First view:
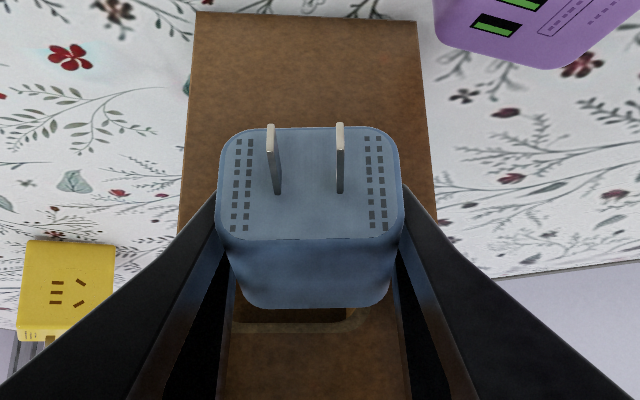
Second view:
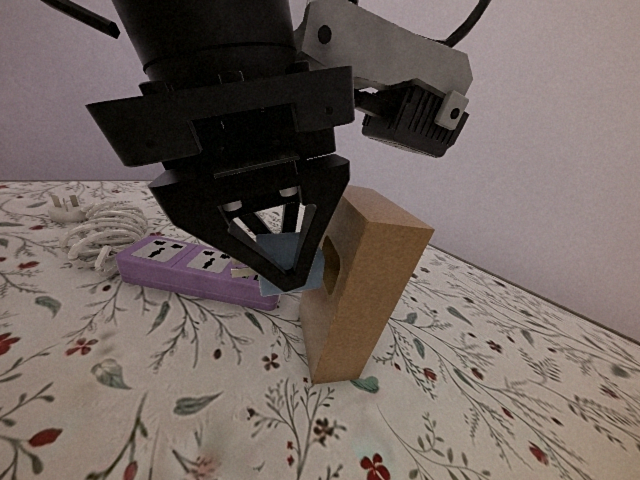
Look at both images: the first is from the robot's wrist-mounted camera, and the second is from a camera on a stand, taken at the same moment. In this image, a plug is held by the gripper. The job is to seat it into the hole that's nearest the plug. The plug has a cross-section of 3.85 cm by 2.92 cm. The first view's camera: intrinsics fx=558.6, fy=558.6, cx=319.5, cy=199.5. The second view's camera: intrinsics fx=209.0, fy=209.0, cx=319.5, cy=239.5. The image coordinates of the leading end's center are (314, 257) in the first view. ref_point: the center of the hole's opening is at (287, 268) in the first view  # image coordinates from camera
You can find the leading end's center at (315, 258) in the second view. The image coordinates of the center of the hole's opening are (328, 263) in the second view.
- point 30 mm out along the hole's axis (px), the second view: (284, 261)
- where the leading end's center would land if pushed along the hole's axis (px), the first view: (312, 265)
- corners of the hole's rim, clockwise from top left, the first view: (219, 217), (355, 219), (360, 322), (213, 323)
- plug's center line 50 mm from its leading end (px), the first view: (306, 151)
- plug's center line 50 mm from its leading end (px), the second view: (240, 266)
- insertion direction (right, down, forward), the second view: [0.95, 0.08, 0.29]

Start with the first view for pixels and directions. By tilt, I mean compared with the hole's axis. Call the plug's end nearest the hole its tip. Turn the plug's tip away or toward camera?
away

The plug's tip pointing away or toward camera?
toward
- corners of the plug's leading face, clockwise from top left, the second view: (309, 228), (327, 256), (321, 292), (306, 259)
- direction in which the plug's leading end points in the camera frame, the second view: [0.94, -0.07, 0.33]

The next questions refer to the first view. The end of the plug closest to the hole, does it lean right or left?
It leans right.

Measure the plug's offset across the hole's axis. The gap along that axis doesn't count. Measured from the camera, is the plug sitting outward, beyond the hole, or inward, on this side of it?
Outward

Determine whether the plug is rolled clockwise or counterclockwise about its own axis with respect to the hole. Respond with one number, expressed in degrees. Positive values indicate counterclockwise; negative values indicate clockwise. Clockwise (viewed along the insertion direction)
-0.6
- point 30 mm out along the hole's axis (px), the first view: (291, 232)
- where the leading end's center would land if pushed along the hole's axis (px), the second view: (325, 259)
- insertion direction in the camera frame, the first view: [-0.08, 0.39, 0.92]
